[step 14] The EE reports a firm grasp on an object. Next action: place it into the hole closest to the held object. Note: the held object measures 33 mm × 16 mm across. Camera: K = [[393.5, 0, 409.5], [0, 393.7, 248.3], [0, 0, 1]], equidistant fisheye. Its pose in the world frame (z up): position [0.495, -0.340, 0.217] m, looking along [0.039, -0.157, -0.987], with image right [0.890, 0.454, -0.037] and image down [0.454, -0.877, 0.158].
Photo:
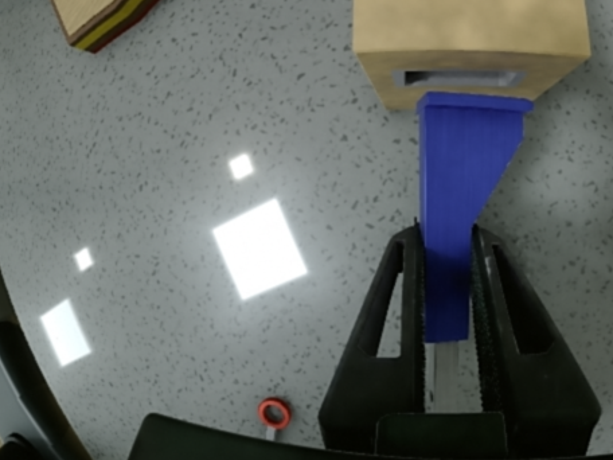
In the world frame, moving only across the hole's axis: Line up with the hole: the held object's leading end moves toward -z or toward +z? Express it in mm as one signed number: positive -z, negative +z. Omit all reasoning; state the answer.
1.7
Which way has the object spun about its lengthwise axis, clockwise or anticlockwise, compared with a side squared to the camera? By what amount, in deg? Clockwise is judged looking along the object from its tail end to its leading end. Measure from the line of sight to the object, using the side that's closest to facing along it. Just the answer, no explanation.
20° clockwise
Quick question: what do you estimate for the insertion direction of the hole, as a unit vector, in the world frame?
[-0.47, 0.88, 0.00]
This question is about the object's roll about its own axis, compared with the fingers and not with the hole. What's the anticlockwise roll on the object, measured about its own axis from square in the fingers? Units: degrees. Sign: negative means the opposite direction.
-12
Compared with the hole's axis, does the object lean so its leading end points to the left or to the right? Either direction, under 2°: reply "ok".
ok
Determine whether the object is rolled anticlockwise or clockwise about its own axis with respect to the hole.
Clockwise
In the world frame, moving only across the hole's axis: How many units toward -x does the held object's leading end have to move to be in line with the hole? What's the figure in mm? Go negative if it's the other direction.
4.0
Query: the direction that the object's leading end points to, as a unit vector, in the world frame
[-0.46, 0.89, 0.01]
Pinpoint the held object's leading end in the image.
[474, 99]
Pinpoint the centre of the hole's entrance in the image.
[458, 78]
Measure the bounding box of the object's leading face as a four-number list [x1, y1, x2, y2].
[415, 90, 534, 108]
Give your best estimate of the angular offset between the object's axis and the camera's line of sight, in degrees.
78
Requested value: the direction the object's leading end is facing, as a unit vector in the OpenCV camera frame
[-0.01, -0.99, -0.16]
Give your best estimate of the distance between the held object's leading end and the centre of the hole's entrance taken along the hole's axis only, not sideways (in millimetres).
7.3
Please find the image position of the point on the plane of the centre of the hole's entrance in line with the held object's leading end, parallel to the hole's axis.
[473, 77]
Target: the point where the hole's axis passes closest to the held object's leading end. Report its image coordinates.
[459, 100]
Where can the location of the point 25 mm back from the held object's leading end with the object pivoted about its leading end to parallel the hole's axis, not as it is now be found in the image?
[476, 181]
